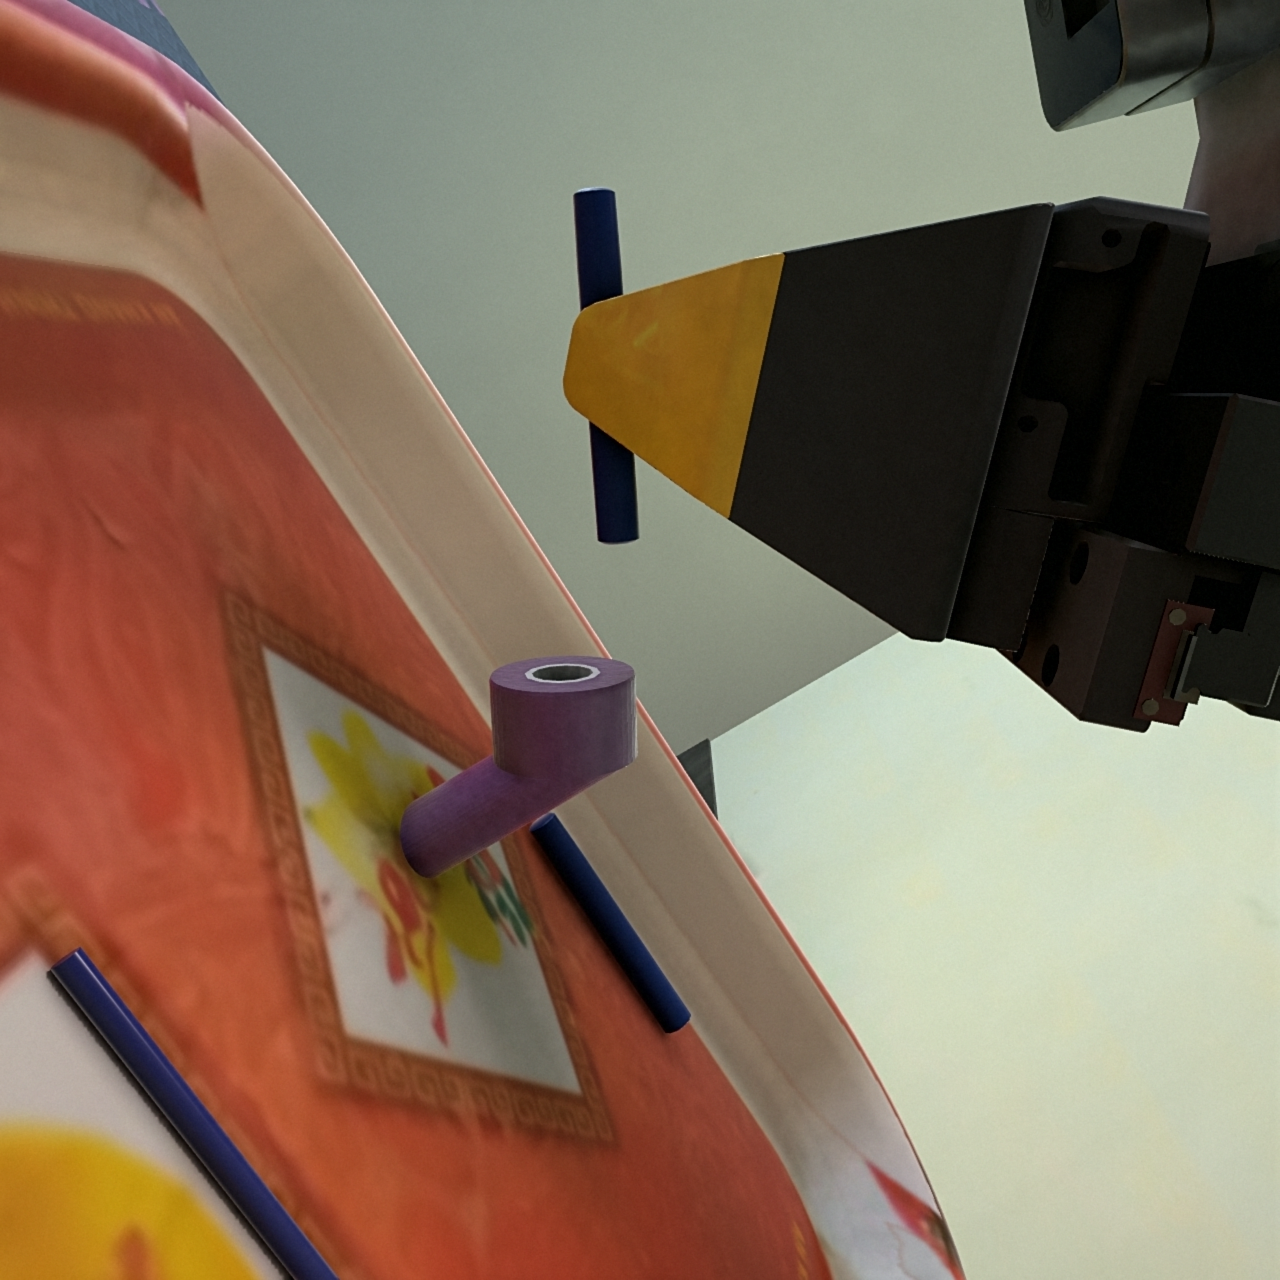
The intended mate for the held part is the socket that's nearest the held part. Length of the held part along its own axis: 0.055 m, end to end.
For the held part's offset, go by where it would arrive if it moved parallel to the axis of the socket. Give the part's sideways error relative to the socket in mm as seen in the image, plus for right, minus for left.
+10 mm
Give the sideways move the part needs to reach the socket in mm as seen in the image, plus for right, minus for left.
-10 mm
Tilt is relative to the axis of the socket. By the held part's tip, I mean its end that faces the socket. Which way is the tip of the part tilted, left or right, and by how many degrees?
Right, 3 degrees
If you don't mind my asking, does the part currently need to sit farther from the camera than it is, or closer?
closer
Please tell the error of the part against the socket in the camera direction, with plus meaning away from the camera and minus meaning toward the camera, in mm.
+4 mm
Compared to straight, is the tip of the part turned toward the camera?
Yes
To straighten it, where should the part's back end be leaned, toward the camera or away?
It should be leaned toward the camera.
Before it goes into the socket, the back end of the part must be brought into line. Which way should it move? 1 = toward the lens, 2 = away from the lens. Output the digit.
1
